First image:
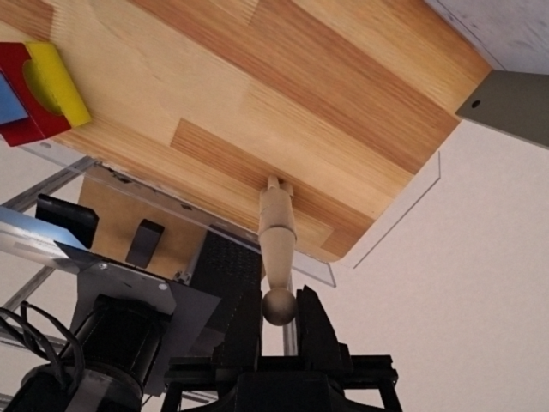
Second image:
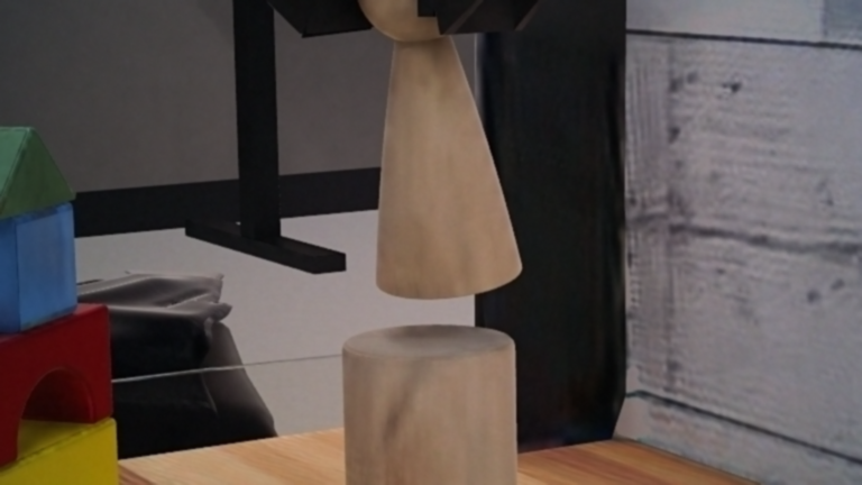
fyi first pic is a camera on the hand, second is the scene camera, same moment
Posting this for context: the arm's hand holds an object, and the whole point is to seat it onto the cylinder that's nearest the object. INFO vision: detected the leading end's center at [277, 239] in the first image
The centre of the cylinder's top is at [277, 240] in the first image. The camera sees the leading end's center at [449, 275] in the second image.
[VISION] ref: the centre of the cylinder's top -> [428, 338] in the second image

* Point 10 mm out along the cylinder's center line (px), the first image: [278, 249]
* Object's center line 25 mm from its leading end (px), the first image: [278, 269]
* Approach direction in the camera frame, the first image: [-0.01, -0.50, 0.87]
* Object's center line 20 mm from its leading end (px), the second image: [436, 161]
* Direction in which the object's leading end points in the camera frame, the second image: [0.11, 0.95, 0.29]
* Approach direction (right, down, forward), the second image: [0.02, 0.99, 0.15]
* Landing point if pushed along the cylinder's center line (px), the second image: [450, 330]
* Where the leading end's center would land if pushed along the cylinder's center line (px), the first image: [277, 232]
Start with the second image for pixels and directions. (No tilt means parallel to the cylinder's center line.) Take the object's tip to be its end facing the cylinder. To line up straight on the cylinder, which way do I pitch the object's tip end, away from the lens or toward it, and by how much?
Toward the lens, 8°
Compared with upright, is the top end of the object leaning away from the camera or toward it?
toward
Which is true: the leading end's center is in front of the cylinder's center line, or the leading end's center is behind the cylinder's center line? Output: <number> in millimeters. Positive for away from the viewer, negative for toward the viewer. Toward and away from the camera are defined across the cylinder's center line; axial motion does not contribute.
6.9
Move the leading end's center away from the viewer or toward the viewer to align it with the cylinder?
Toward
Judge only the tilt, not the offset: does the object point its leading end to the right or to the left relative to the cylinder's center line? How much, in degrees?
Right, 5°
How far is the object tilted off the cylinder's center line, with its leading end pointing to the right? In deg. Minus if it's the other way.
5
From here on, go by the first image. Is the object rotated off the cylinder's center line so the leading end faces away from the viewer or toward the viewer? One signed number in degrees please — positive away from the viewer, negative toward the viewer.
-10
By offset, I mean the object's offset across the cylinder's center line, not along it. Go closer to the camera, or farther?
Farther.
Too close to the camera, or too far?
Too close.
